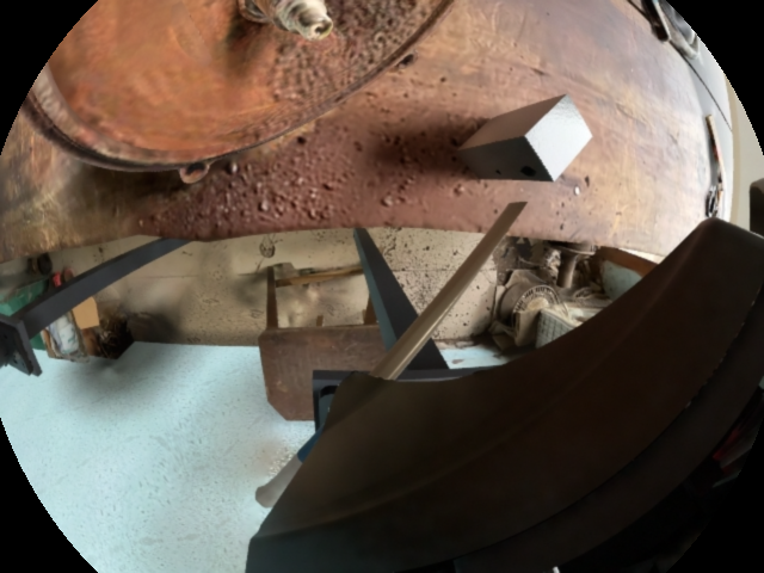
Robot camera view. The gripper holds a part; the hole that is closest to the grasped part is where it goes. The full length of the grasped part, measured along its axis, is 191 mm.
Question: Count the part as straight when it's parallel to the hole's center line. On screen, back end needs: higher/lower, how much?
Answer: Higher, 6°

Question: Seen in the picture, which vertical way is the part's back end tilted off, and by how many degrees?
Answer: Down, 6°

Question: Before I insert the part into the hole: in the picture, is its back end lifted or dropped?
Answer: Dropped

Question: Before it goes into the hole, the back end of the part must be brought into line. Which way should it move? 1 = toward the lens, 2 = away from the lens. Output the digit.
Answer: 2

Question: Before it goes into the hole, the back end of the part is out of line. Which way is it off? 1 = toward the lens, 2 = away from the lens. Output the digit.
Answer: 1

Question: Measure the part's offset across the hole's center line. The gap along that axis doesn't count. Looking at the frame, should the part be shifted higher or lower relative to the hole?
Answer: Higher

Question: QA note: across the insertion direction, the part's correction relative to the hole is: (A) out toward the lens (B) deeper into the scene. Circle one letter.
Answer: B
